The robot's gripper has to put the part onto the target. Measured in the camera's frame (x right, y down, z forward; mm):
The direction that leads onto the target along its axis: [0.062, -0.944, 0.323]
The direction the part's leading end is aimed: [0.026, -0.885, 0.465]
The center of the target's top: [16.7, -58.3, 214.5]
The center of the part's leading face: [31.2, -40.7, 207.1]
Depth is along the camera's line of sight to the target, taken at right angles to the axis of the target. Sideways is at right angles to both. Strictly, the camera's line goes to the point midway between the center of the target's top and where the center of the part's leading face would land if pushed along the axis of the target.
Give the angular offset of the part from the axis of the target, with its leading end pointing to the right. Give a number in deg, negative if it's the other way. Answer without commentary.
-3
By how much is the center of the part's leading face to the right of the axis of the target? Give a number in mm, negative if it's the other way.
15.7
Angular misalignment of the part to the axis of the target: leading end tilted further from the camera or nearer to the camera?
further
